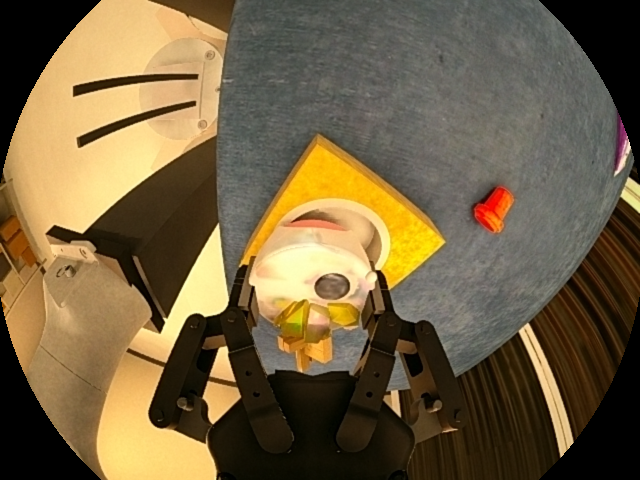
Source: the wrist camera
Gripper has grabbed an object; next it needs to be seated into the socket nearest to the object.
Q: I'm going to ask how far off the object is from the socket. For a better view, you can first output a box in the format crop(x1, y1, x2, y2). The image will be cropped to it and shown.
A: crop(170, 160, 440, 430)
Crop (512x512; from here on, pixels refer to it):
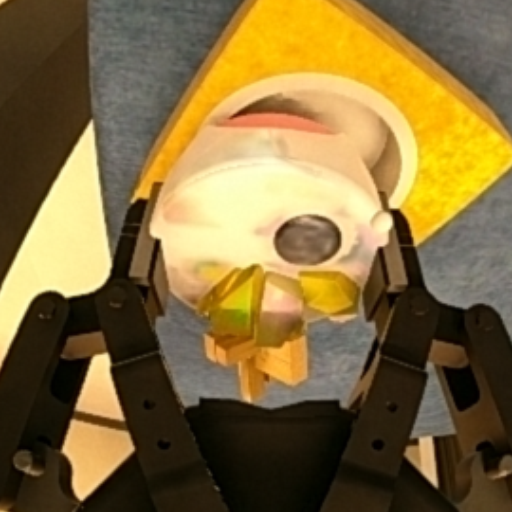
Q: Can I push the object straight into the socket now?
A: No. Swing the object's rear end 4° farther from the camera, pivoting on its leading end. Shift the object 12.7 mm right and 1.1 mm farther from the camera. Then push it straight in.
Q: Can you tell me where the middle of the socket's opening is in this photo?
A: (304, 176)
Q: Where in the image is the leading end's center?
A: (268, 198)
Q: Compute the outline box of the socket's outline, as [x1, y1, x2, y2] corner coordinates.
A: [206, 89, 401, 240]
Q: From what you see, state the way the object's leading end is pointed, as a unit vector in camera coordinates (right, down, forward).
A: [-0.03, -0.55, 0.83]
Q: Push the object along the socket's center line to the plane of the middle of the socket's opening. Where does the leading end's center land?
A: (269, 174)
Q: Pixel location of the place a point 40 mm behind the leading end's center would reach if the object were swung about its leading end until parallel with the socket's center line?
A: (265, 298)
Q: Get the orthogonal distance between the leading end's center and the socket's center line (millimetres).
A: 12.8 mm
